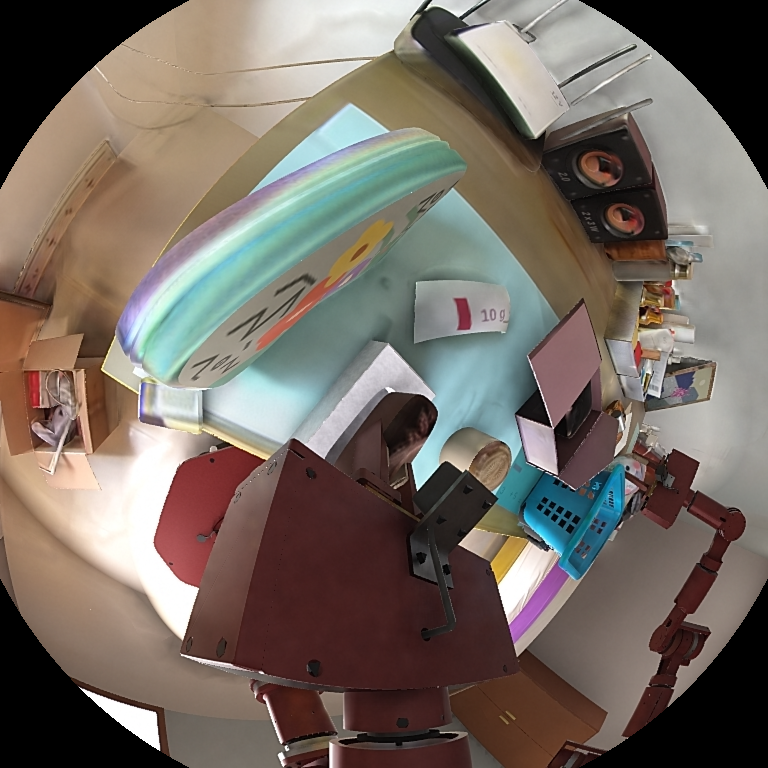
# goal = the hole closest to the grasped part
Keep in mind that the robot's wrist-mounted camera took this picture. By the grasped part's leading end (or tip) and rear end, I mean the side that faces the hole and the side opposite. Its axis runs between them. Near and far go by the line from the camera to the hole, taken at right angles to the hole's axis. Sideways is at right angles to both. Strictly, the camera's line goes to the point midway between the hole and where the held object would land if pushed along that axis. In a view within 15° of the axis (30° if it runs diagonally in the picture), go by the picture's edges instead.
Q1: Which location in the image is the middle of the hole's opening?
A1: (363, 433)
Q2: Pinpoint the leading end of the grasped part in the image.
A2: (372, 440)
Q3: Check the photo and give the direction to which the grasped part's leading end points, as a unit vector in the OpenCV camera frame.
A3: [-0.43, -0.03, 0.90]
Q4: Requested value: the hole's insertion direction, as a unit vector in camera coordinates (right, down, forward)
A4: [-0.45, -0.20, 0.87]
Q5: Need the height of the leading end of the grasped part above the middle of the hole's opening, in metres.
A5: 0.0112 m
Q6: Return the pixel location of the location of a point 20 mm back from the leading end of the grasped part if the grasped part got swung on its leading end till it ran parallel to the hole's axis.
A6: (384, 450)
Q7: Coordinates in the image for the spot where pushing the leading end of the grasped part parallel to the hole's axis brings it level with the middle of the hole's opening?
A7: (365, 434)
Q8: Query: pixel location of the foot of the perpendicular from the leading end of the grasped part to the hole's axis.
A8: (369, 439)
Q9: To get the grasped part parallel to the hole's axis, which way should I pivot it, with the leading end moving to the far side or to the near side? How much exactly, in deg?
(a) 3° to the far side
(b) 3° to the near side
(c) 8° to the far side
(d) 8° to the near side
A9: d
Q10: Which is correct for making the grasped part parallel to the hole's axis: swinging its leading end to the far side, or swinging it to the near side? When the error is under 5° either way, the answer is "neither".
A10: near side
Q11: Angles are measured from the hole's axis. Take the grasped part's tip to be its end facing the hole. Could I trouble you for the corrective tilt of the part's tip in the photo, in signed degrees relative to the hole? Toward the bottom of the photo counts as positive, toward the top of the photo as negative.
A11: -6°
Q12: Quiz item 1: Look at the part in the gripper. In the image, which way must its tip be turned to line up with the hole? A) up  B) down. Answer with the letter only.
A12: A
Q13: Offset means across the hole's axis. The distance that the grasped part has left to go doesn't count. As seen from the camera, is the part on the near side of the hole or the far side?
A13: far
